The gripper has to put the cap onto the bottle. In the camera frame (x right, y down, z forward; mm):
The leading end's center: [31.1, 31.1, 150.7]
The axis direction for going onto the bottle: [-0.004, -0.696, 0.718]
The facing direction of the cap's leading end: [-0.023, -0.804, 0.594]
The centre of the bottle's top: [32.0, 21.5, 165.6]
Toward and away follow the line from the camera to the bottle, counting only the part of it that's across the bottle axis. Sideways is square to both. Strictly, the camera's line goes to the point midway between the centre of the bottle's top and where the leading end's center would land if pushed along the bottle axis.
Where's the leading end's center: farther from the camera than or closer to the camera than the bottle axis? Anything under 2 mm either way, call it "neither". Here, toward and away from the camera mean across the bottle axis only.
Closer
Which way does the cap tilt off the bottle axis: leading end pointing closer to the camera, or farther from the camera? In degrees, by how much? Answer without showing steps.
9° closer
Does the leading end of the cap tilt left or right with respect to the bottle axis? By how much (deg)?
1° right
